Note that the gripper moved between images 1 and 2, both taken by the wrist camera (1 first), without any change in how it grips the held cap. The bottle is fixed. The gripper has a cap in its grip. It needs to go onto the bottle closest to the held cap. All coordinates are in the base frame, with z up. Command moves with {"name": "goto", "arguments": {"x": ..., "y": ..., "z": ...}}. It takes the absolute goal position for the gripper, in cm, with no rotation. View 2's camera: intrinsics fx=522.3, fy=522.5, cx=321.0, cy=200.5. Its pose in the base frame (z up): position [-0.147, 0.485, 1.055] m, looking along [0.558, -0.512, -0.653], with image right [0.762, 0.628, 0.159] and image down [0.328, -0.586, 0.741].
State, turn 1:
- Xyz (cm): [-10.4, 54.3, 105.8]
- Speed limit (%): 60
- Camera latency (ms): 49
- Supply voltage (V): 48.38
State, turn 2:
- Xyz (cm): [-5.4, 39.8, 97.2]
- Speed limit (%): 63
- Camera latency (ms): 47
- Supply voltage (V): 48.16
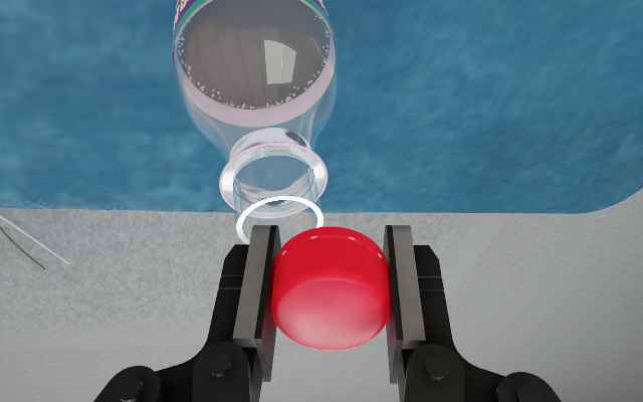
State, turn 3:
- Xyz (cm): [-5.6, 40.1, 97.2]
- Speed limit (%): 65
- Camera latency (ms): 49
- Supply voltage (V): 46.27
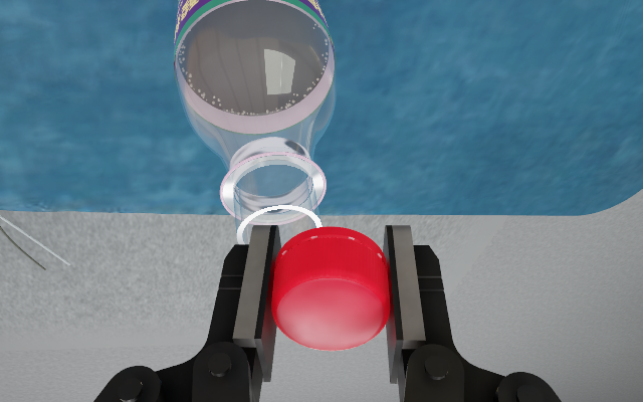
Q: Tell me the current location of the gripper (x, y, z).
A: [-5.6, 40.1, 97.2]
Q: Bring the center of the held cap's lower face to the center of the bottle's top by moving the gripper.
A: {"name": "goto", "arguments": {"x": -6.6, "y": 39.3, "z": 95.8}}
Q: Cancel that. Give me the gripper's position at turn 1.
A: [-10.4, 54.3, 105.8]
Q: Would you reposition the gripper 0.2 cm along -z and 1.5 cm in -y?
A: {"name": "goto", "arguments": {"x": -5.6, "y": 38.6, "z": 97.0}}
